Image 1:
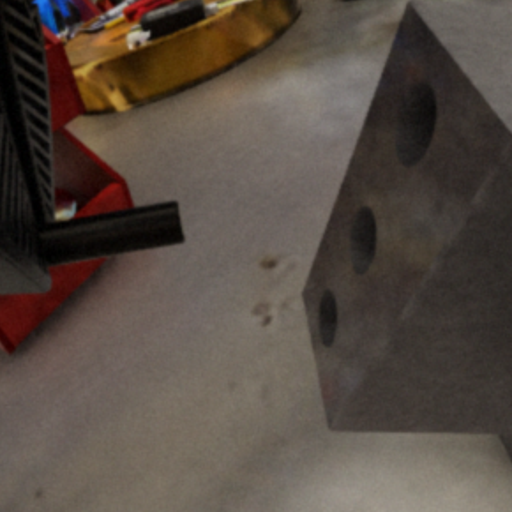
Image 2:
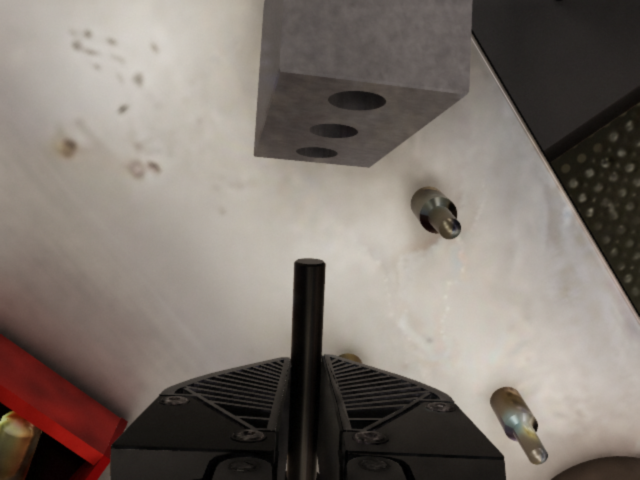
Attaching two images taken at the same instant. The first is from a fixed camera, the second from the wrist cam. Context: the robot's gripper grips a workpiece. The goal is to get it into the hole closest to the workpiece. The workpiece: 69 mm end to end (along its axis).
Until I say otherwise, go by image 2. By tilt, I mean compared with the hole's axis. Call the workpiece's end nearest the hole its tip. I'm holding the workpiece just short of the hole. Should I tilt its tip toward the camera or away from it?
Away from the camera.

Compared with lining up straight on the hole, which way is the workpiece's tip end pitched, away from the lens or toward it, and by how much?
Toward the lens, 15°

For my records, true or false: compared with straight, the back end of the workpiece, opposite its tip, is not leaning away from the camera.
False

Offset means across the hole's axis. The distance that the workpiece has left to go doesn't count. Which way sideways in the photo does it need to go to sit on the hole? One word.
right

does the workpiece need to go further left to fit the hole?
no

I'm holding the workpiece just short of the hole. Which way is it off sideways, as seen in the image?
Left.
